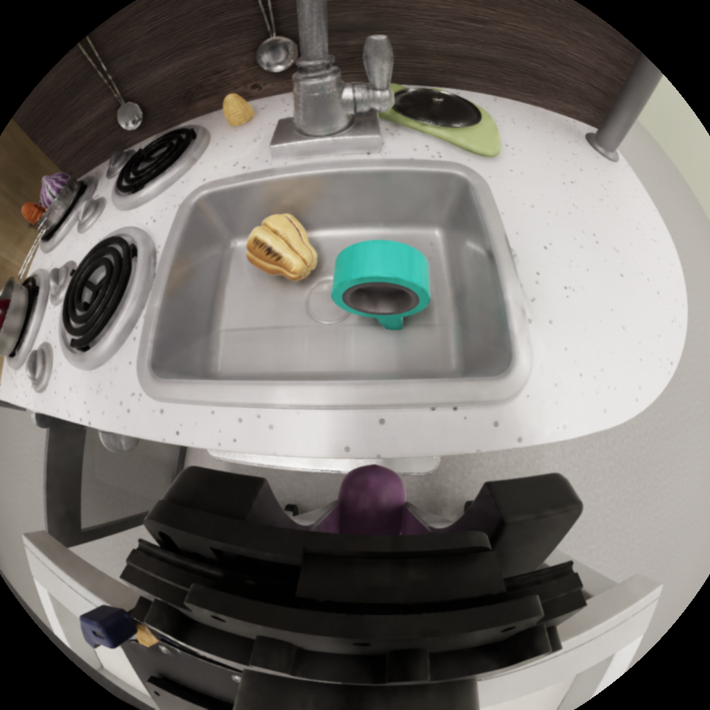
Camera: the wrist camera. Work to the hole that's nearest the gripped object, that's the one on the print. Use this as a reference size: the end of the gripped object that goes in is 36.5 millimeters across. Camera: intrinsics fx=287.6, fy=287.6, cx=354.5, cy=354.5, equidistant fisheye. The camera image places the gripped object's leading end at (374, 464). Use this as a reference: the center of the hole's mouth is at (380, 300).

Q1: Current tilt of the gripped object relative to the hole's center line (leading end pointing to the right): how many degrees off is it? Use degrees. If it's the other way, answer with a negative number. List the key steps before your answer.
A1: Leading end at (374, 464)
30 mm back along its center line: (370, 515)
If it were straight, that would be at (370, 515)
The difference has a component of 0.6 px to the left
At about 1.82 px/mm, that's 0.6 / 1.82 = 0.3 mm
Its rear end leans asin(0.3 / 30) = 1° that way, so its leading end points to the right
Answer: +1

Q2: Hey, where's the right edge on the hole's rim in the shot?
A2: (412, 302)

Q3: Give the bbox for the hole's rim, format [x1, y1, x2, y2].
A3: [348, 285, 412, 312]

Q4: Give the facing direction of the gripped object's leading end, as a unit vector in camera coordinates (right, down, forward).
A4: [0.08, -0.96, 0.27]

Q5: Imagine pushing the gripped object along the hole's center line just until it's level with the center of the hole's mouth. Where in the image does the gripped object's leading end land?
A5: (383, 299)
